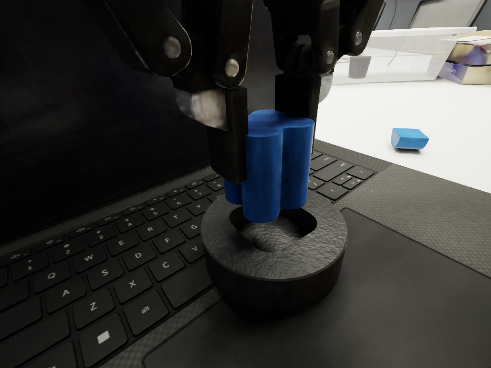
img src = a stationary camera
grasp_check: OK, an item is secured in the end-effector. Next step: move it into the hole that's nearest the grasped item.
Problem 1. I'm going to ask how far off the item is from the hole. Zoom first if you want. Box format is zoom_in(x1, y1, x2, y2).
zoom_in(150, 110, 380, 340)
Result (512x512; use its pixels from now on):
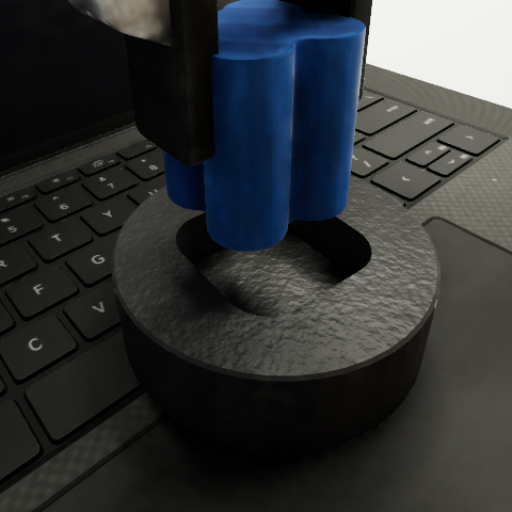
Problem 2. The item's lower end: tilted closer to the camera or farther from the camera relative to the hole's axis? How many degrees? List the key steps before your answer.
Lower end at (254, 194)
30 mm back along its center line: (254, 75)
If it were straight, that would be at (254, 77)
The difference has a component of 1.4 px farther from the camera
At about 1.84 px/mm, that's 1.4 / 1.84 = 0.8 mm
Its top leans asin(0.8 / 30) = 2° that way, so its lower end points closer to the camera
Answer: 2° closer
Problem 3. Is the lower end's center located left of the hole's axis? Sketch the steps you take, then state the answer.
Lower end at (254, 194), hole at (270, 241)
Gap along the axis ≈ 13.3 mm
Pushed straight in, it lands at (254, 238)
Its miss has a component of 16.1 px left
Scale that way ≈ 4.01 px/mm
Offset = 16.1 / 4.01 = 4.0 mm
Answer: Yes
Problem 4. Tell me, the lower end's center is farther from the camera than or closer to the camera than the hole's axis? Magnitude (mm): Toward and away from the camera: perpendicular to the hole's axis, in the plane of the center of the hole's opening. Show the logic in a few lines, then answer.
Lower end at (254, 194), hole at (270, 241)
Gap along the axis ≈ 13.3 mm
Pushed straight in, it lands at (254, 238)
Its miss has a component of 3.2 px farther from the camera
Scale that way ≈ 2.57 px/mm
Offset = 3.2 / 2.57 = 1.2 mm
Answer: 1.2 mm farther
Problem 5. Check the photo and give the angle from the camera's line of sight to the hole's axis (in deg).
50
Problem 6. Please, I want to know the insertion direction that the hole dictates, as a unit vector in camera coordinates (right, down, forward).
[0.04, 0.85, 0.52]
